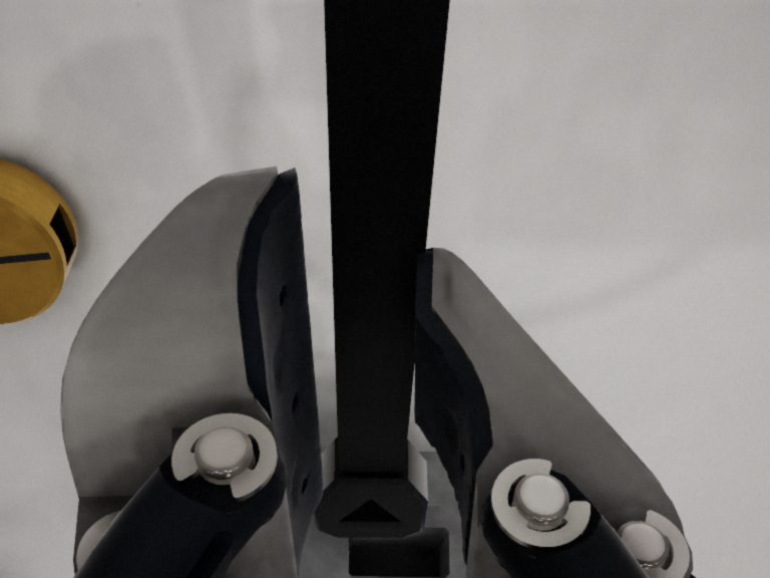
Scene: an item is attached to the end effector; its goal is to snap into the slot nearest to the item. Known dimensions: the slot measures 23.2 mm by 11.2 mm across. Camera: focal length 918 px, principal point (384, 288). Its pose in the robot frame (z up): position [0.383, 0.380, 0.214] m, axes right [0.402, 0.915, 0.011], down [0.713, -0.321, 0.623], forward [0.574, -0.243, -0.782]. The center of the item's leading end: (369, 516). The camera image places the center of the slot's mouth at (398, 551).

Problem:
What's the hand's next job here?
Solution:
Tilt the item's rear end 11.3° down in the image, pivoting on its leading end. Shift the item 7 mm right and 3 mm down in the image. Then slide it straight in.
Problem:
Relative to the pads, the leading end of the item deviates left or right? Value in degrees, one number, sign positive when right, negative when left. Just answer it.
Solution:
-1.4
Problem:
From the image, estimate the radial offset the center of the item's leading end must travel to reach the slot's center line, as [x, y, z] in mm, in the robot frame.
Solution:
[4.4, 5.9, 3.0]
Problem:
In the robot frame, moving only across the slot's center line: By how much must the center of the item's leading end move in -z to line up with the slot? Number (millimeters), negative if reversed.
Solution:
-3
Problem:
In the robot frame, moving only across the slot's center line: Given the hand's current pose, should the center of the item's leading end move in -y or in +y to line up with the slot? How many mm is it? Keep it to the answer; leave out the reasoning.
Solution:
+y, 6 mm
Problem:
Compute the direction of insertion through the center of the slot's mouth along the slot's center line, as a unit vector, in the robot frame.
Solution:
[0.81, -0.39, -0.43]
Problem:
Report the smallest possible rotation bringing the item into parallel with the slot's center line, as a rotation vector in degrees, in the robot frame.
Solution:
[5, 10, 0]
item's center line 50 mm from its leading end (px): (373, 393)
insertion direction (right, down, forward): [-0.03, 0.43, 0.90]
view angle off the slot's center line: 10.1°
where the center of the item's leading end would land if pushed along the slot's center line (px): (367, 536)
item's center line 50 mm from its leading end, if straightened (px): (375, 450)
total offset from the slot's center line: 8 mm
